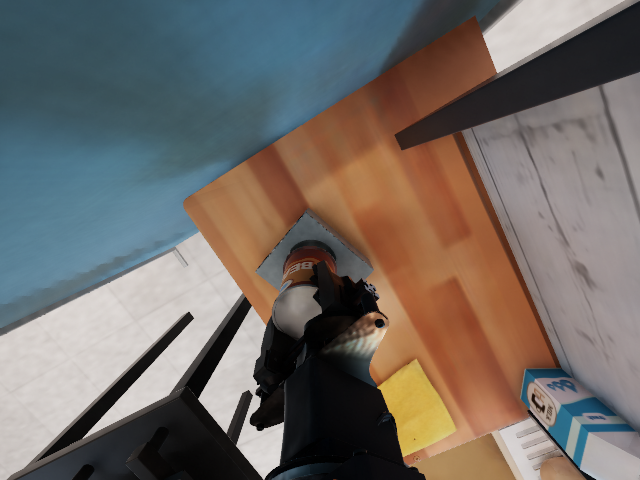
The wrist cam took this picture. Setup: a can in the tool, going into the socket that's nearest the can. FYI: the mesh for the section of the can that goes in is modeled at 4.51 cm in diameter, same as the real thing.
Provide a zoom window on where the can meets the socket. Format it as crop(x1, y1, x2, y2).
crop(270, 210, 390, 330)
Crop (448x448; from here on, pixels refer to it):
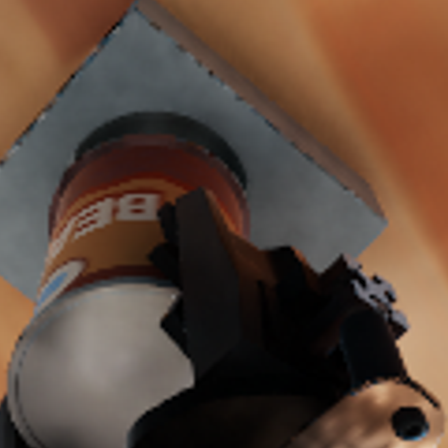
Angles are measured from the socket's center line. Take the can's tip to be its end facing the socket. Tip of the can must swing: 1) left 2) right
2
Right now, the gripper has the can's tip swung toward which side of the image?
Left
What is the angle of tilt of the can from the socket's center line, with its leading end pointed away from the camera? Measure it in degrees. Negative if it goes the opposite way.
-9
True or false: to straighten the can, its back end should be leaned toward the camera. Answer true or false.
true
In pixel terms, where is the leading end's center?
(149, 224)
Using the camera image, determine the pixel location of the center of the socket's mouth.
(154, 204)
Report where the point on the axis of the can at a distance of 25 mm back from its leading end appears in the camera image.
(145, 287)
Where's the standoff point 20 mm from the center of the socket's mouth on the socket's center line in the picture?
(149, 234)
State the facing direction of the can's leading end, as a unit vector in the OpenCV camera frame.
[0.00, -0.40, 0.91]
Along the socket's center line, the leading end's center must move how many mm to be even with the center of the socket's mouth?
Unclear from this far: about 0 to 23 mm. A closer look would help.
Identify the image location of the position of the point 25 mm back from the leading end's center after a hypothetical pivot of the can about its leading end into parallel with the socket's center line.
(141, 268)
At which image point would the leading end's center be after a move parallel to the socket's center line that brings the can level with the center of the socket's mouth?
(153, 205)
